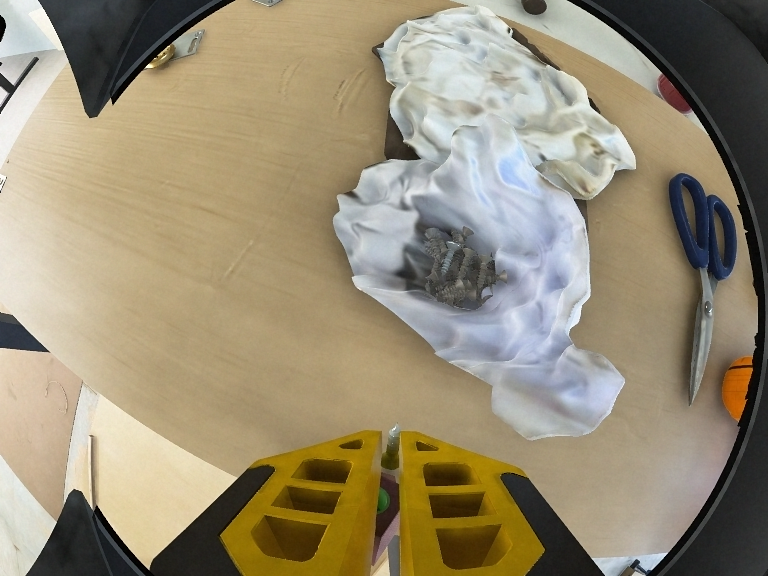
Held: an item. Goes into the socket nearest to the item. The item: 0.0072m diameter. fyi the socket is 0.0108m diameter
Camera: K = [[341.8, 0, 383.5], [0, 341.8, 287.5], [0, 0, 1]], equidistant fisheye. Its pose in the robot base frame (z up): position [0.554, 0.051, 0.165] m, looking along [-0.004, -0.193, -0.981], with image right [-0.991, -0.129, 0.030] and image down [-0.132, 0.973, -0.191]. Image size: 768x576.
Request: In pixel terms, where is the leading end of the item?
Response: (390,462)

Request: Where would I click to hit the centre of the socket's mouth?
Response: (369,499)

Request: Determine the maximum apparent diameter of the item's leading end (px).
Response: 24 px

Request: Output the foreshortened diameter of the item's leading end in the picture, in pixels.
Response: 17 px

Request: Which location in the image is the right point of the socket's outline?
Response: (386,502)

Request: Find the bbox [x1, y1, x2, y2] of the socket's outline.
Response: [352, 486, 386, 512]

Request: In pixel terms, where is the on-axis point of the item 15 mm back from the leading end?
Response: (396,426)

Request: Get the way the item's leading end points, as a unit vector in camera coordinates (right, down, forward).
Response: [-0.11, 0.94, 0.32]

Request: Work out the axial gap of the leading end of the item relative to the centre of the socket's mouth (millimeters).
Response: 16.0 mm

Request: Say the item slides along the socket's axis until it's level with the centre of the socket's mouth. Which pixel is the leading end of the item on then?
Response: (383,494)

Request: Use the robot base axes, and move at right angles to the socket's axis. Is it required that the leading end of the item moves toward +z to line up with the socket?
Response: Yes

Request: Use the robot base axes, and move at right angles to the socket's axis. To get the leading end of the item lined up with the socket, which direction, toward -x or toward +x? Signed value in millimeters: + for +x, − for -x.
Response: +4.1

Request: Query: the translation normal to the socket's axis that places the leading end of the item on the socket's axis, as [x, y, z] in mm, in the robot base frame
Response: [4.1, 1.2, 2.3]

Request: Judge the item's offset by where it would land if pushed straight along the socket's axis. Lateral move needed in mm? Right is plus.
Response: -3.9 mm

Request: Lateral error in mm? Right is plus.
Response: 3.9 mm

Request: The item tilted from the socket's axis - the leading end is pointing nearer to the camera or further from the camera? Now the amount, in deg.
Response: Further, 1°

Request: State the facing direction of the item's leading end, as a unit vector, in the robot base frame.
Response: [-0.02, 0.87, -0.49]

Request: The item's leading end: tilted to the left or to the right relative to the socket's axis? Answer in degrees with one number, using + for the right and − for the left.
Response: +1

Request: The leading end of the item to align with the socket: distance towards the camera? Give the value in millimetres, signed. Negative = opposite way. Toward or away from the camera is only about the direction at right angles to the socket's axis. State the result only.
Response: +3.0

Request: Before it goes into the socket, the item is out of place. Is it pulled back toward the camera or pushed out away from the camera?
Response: Pushed out

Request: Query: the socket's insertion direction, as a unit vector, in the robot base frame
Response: [0.00, 0.88, -0.48]

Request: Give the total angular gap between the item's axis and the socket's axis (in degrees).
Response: 1°
